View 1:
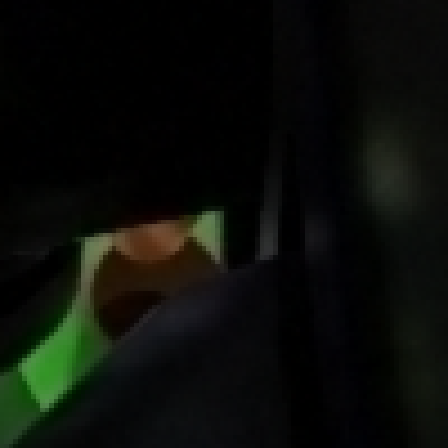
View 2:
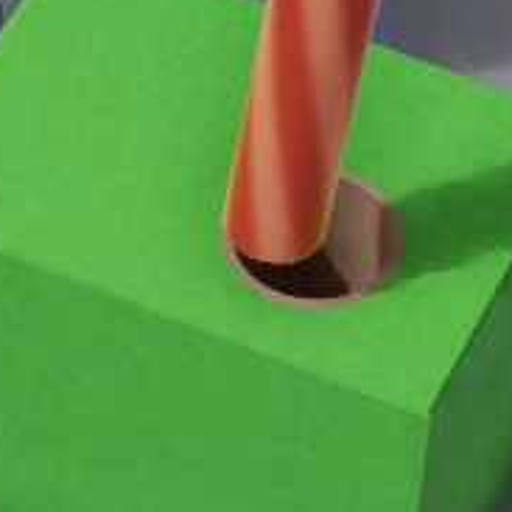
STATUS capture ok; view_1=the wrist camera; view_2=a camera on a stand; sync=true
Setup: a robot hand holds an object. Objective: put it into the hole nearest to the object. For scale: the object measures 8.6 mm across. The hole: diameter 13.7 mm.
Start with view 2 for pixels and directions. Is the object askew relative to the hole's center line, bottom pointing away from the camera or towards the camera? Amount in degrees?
Towards, 7.7 degrees

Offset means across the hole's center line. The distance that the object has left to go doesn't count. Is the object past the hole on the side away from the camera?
No

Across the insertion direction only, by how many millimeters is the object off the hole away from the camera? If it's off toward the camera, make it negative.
-5 mm

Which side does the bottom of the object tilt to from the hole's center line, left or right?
Left

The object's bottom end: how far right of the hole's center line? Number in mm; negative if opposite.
-3

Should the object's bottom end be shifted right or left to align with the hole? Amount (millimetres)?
Right, 3 mm
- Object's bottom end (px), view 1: (146, 219)
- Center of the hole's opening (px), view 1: (159, 295)
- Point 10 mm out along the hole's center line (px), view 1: (166, 262)
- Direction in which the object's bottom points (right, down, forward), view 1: [-0.03, 0.35, 0.94]
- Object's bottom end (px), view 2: (272, 229)
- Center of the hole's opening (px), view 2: (312, 235)
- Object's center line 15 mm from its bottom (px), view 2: (302, 93)
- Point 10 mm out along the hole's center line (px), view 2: (319, 158)
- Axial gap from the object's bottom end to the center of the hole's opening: 6 mm
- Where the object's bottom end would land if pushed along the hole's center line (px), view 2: (269, 277)
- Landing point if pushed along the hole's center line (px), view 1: (142, 240)

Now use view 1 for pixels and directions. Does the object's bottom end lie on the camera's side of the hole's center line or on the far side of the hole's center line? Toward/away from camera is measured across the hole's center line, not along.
Far side
